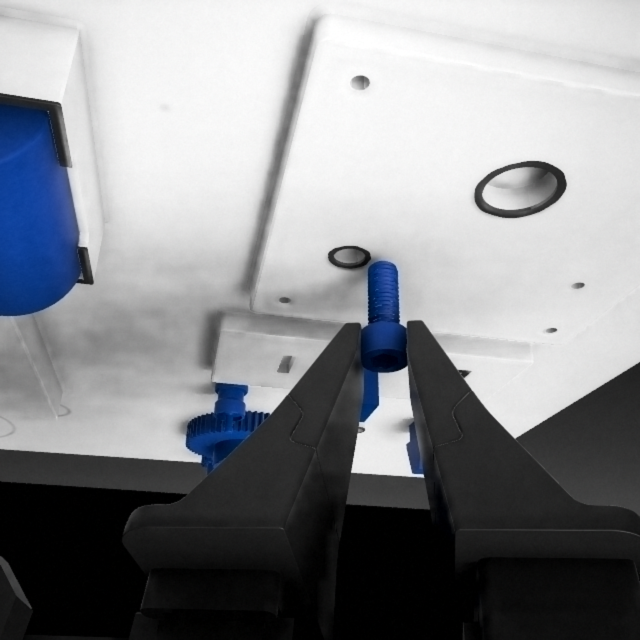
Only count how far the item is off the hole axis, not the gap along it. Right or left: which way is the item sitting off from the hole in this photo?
right
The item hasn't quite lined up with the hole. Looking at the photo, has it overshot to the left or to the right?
It has overshot to the right.
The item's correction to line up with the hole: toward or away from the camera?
Away
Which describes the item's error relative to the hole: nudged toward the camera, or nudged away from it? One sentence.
It's nudged toward the camera.
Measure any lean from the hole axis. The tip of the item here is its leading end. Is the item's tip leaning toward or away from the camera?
It's leaning away from the camera.
